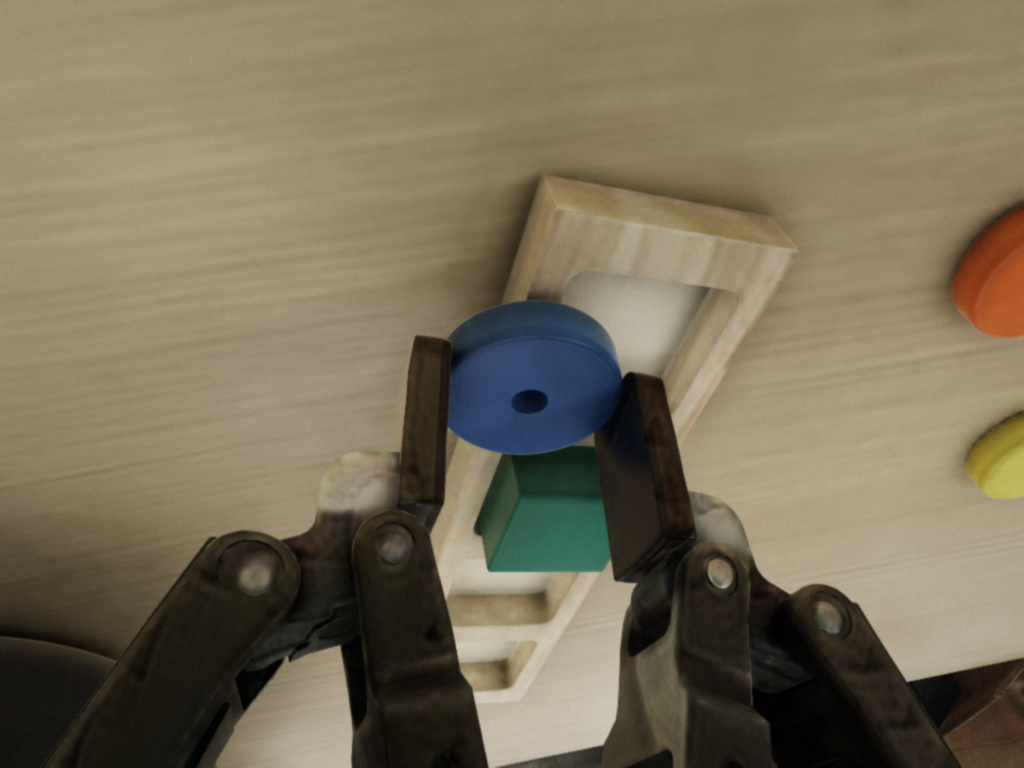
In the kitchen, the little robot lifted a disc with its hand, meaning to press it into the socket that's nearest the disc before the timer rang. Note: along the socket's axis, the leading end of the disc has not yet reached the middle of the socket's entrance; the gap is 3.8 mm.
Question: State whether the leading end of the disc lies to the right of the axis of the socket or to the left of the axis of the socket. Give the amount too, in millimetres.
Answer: left, 22 mm

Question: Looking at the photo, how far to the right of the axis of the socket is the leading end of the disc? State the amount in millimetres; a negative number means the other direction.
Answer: -22

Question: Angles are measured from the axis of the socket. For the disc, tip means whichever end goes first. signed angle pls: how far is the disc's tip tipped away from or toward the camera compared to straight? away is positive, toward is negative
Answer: -2°

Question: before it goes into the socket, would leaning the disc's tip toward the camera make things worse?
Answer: yes

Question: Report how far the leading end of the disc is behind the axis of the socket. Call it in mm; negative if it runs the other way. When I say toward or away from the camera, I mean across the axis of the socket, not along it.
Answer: -11

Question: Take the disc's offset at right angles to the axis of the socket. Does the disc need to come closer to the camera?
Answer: No.

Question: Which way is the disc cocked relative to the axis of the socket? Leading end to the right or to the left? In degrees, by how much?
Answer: right, 7 deg

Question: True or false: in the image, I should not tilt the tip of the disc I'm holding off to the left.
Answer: False
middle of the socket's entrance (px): (628, 352)
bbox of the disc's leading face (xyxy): [436, 296, 615, 421]
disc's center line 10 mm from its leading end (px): (529, 401)
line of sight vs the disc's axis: 47 deg
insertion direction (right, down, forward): [-0.17, -0.69, 0.71]
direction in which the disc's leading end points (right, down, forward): [-0.06, -0.74, 0.67]
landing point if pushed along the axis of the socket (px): (522, 353)
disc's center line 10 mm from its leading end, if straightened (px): (535, 398)
